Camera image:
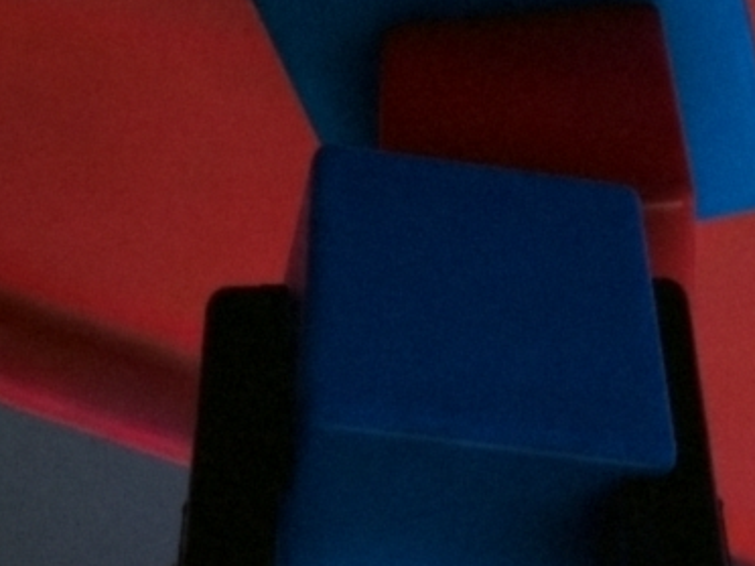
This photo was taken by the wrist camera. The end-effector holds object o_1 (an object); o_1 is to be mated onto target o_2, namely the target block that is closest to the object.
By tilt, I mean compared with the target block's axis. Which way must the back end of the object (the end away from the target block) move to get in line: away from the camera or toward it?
Toward it
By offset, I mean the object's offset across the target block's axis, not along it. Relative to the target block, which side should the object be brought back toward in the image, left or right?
Right
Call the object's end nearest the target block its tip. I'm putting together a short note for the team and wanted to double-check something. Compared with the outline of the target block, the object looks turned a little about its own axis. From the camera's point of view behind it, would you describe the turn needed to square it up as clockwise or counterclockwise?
Counterclockwise
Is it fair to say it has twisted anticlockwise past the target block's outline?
No
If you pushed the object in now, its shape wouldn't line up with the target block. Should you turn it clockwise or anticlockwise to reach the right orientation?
Turn it anticlockwise.
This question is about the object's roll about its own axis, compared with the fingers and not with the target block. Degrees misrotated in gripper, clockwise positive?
+13°
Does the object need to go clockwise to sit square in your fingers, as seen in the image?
No
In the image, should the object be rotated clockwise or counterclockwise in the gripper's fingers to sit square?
counterclockwise
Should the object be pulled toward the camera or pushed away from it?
pushed
